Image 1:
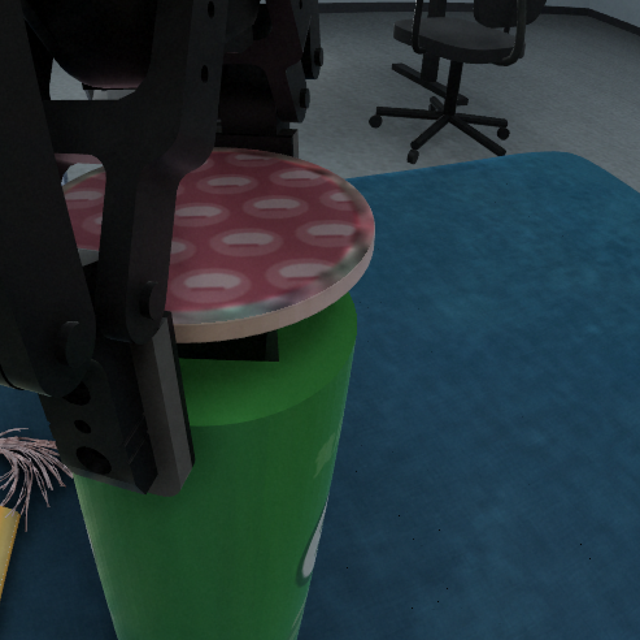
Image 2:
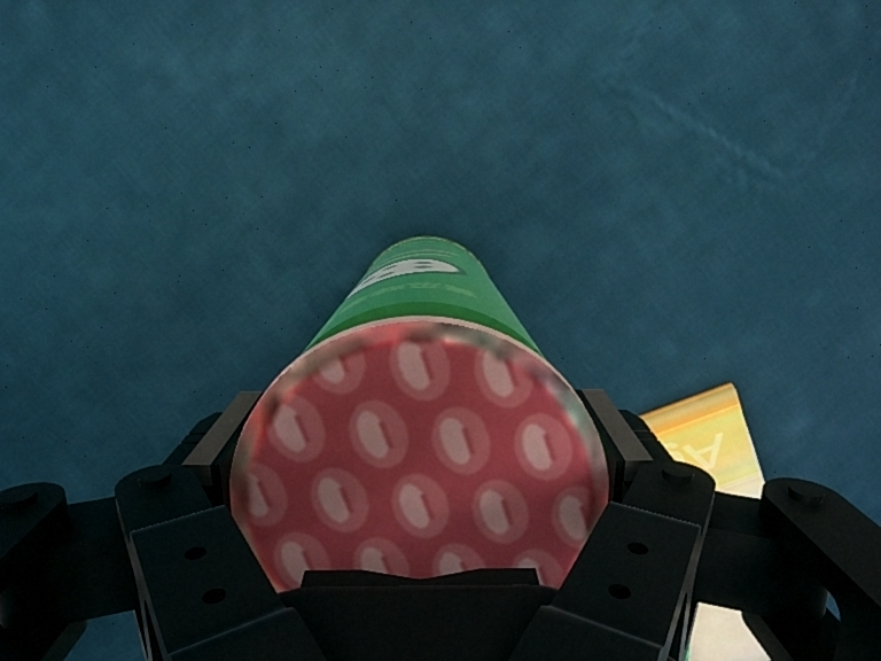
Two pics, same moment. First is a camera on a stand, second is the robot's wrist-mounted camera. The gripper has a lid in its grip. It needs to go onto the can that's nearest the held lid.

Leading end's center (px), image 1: (197, 232)
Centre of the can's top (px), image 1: (198, 306)
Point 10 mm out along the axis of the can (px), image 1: (199, 268)
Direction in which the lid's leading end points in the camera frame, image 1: [0.06, 0.88, 0.47]
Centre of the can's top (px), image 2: (421, 456)
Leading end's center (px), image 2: (420, 495)
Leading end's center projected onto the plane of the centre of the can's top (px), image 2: (420, 459)
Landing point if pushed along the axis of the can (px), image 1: (197, 305)
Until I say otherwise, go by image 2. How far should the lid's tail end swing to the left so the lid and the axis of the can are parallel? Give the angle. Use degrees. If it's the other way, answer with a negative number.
-0.6
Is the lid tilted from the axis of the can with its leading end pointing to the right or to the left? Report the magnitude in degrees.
0.6 degrees right
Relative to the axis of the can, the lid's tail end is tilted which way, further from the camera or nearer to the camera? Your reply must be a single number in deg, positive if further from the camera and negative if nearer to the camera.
4.0
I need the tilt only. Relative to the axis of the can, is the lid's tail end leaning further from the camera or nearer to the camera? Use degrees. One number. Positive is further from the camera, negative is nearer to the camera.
4.0
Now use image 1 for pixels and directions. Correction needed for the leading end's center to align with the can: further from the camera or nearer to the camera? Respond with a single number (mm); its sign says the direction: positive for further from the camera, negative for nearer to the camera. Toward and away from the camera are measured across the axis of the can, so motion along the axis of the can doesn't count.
-0.4
